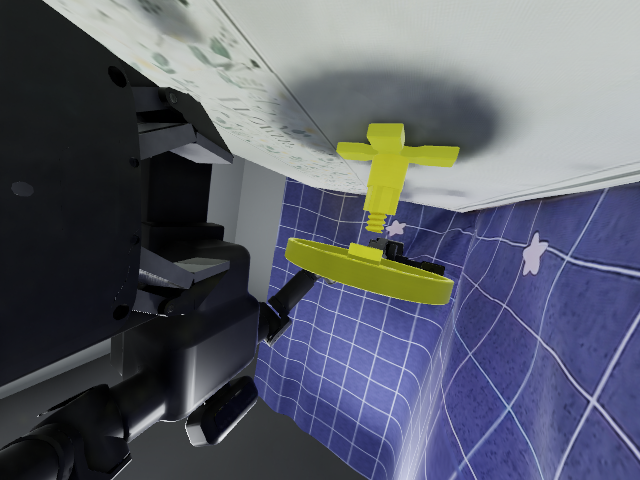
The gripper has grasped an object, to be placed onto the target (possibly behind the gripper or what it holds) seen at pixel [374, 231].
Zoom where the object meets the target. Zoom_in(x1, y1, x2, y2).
zoom_in(320, 210, 420, 310)
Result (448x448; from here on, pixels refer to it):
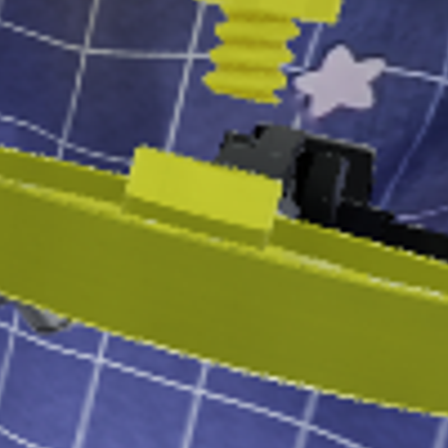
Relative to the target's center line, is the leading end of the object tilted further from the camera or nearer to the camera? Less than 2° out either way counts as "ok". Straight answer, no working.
further
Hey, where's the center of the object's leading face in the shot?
(209,163)
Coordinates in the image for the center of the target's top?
(244,96)
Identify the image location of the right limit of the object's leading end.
(283,181)
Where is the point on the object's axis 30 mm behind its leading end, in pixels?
(182,266)
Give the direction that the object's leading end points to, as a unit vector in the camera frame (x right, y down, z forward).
[0.24, -0.97, -0.03]
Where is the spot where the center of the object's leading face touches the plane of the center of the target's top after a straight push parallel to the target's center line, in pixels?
(225,92)
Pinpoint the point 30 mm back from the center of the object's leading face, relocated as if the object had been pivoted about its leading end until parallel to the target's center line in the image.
(185,264)
